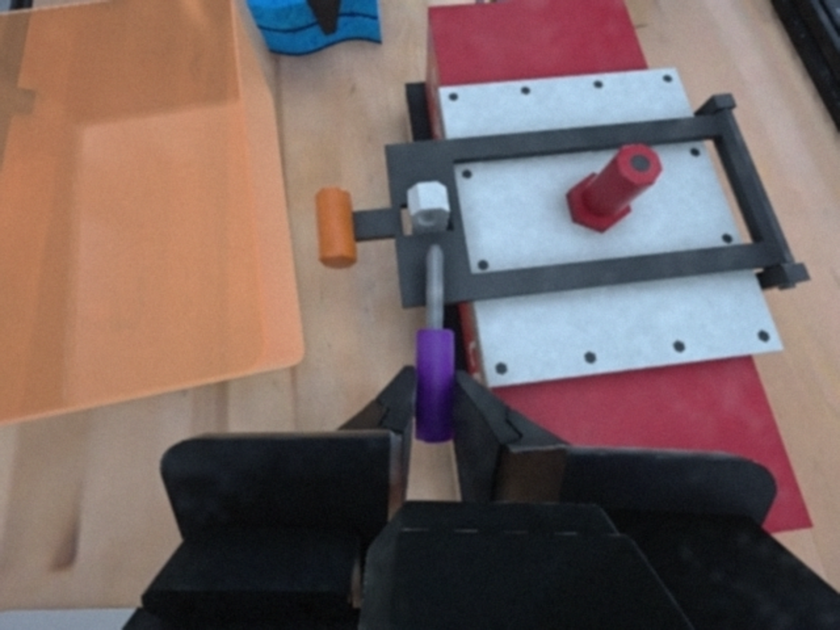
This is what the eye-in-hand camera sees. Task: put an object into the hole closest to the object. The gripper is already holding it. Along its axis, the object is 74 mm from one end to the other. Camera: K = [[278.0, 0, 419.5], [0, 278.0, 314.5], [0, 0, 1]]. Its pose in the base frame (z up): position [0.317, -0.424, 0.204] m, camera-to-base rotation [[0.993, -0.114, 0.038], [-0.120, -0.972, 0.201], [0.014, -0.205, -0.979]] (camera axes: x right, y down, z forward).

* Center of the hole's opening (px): (429,219)
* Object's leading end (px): (435,245)
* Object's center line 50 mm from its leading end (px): (434,372)
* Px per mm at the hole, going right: 2.4
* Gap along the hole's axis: 13.6 mm
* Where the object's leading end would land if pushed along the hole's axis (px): (430,214)
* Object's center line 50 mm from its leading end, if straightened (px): (452,371)

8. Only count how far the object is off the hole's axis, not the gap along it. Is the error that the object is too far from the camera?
No

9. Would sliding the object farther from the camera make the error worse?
No

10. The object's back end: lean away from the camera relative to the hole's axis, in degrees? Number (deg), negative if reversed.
+3

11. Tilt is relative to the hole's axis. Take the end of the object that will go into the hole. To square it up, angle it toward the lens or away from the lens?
Away from the lens

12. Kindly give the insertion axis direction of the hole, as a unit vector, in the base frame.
[0.00, 1.00, 0.01]

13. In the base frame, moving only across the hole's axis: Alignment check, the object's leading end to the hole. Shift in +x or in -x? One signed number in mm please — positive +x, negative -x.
-0.2

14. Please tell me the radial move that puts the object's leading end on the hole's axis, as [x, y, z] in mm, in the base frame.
[-0.2, 0.0, -3.4]
